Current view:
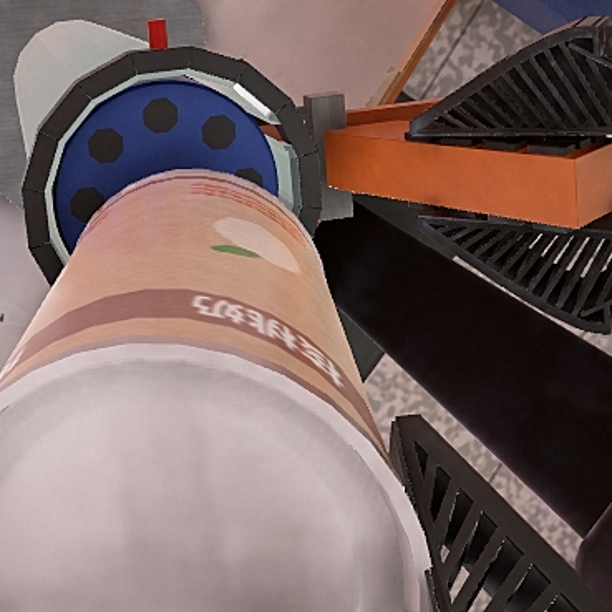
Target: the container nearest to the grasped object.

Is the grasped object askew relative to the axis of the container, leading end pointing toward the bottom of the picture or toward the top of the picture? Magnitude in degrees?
1° down

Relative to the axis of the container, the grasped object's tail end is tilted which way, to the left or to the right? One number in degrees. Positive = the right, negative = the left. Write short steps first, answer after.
Leading end at [194, 296]
50 mm back along its center line: [185, 388]
If it were straight, that would be at [257, 392]
The difference has a component of 69.8 px to the left
At about 5.43 px/mm, that's 69.8 / 5.43 = 12.9 mm
Its tail end leans asin(12.9 / 50) = 15° that way, so its leading end points to the right
Answer: -15

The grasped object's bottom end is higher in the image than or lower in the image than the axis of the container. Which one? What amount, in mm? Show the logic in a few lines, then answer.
Leading end at [194, 296], container at [175, 199]
Gap along the axis ≈ 19.6 mm
Pushed straight in, it lands at [177, 269]
Its miss has a component of 70.3 px toward the bottom of the picture
Scale that way ≈ 3.79 px/mm
Offset = 70.3 / 3.79 = 18.5 mm
Answer: 18.5 mm lower
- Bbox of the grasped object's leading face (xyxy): [67, 168, 327, 419]
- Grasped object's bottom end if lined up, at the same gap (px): [192, 219]
